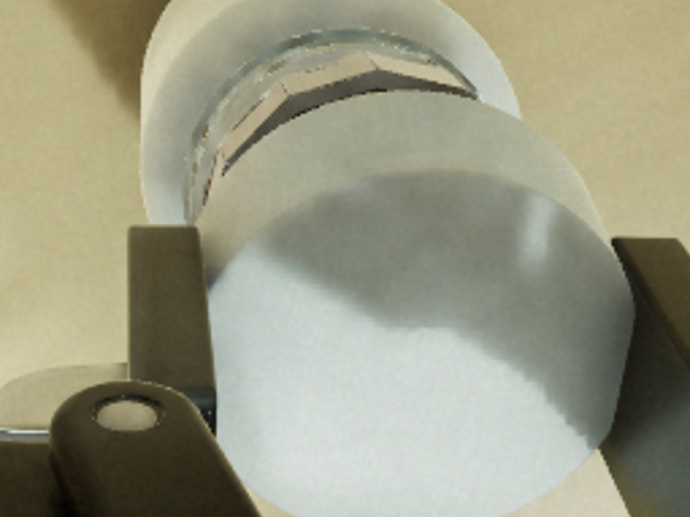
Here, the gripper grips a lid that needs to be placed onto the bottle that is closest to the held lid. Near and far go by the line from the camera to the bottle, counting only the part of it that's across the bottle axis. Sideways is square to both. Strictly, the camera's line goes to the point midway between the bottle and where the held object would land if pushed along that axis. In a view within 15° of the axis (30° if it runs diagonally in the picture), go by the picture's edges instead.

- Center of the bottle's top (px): (379, 242)
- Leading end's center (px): (392, 277)
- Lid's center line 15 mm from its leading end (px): (411, 358)
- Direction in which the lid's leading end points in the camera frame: [-0.01, -0.50, 0.86]
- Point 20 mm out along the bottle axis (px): (408, 296)
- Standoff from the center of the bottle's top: 6.8 mm
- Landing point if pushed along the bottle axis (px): (383, 259)
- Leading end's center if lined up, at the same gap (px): (388, 259)
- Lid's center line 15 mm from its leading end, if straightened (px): (416, 321)
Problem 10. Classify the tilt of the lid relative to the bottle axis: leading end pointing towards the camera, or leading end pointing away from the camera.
Towards
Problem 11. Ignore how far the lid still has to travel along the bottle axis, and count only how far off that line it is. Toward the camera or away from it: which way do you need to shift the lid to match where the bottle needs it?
Toward
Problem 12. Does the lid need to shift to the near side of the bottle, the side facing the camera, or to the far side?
near
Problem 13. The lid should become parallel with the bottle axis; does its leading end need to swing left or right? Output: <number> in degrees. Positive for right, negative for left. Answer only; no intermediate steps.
-8
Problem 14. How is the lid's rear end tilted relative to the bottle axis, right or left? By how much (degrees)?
Left, 8 degrees
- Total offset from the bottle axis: 2.1 mm
